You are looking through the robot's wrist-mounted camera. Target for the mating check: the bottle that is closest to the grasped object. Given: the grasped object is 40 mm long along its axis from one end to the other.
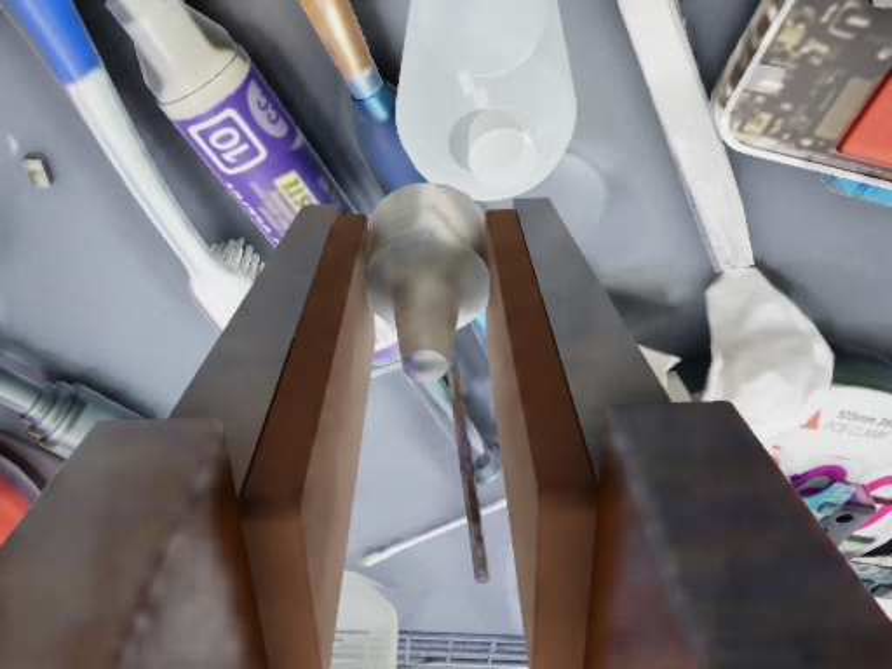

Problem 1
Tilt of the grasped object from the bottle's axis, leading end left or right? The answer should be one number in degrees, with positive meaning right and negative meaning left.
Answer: -1

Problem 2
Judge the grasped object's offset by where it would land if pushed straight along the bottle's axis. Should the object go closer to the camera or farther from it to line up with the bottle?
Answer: Farther

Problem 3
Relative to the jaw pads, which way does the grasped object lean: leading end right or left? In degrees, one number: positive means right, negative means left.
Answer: 1

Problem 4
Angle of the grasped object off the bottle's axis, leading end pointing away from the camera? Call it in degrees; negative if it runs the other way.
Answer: 1

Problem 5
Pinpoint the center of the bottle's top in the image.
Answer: (503,159)

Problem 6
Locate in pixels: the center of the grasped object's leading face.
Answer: (428,233)

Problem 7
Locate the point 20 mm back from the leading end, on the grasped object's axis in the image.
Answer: (424,367)

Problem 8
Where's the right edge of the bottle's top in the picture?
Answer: (538,158)

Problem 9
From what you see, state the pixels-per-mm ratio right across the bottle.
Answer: 7.2

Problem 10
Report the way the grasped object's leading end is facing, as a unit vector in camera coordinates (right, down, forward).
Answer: [0.00, -0.69, 0.72]

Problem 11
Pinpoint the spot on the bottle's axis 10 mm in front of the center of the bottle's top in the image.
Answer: (506,201)

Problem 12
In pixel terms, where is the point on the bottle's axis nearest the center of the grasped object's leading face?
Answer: (512,286)

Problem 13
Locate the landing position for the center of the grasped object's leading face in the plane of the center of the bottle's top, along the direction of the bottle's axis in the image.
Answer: (434,109)

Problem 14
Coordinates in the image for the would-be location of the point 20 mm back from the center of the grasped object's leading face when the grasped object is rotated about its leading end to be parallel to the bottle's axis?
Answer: (422,370)
